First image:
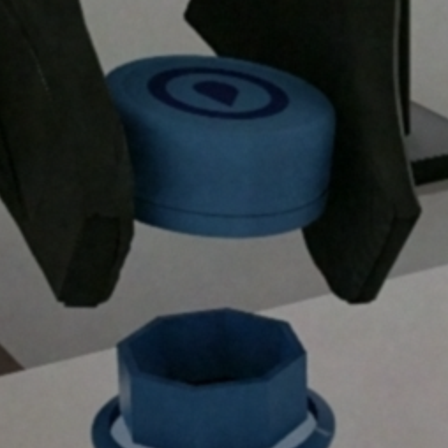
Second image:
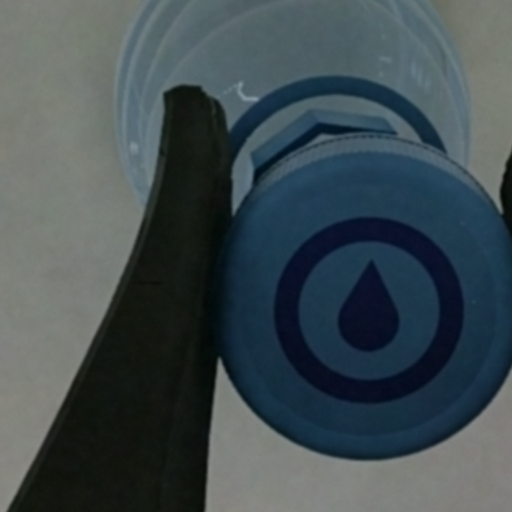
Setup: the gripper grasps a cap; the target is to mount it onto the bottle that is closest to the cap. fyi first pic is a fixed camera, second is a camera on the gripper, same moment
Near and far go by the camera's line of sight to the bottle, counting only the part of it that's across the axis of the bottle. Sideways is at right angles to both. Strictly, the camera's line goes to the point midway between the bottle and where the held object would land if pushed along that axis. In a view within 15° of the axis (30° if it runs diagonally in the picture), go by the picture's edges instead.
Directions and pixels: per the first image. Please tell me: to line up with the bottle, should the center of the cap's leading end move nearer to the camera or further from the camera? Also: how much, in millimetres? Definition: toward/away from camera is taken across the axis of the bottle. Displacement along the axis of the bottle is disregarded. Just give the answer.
0 mm
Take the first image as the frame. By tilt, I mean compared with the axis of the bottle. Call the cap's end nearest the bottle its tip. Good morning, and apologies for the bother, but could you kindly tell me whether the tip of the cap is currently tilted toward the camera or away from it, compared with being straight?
Away
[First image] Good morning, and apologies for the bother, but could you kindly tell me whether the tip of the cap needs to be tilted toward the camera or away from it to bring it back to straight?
Toward
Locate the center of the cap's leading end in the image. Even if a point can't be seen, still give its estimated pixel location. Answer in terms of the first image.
(206, 188)
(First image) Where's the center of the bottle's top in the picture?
(211, 347)
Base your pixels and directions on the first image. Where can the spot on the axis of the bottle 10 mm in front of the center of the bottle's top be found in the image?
(209, 278)
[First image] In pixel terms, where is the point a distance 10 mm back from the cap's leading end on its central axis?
(215, 116)
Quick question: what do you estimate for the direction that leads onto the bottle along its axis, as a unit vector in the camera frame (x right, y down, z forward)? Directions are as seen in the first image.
[0.02, 0.95, 0.31]
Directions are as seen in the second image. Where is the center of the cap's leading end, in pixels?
(367, 278)
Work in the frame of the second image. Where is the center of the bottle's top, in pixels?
(342, 219)
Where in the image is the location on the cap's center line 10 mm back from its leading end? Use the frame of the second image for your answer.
(368, 302)
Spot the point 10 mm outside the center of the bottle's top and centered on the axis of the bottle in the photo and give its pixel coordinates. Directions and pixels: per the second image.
(352, 242)
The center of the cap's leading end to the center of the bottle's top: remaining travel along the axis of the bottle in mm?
23 mm
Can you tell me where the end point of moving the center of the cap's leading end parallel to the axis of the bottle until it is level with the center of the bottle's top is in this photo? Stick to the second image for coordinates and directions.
(342, 221)
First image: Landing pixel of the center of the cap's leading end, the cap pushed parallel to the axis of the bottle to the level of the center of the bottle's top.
(211, 346)
